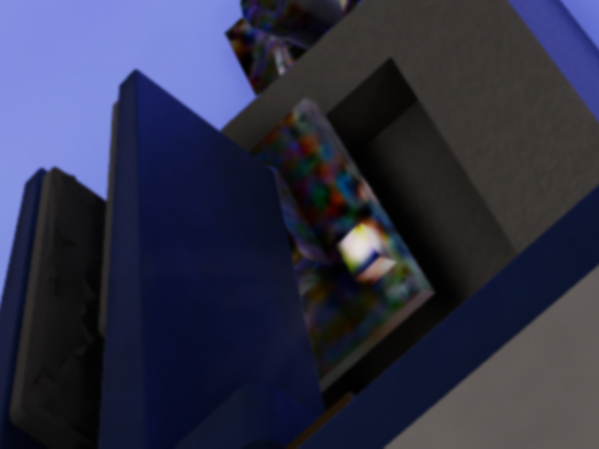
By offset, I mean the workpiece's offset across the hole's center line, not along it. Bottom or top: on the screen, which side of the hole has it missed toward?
bottom

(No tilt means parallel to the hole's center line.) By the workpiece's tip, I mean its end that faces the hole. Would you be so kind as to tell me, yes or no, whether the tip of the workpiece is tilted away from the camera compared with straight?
No

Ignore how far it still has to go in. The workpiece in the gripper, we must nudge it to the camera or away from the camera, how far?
To the camera, 9.9 mm.

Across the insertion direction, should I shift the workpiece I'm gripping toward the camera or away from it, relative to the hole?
I should shift it toward the camera.

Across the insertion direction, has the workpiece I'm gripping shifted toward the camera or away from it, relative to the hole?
It has shifted away from the camera.

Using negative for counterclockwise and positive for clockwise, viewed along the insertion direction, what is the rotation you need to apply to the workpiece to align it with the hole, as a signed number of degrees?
+2.4°
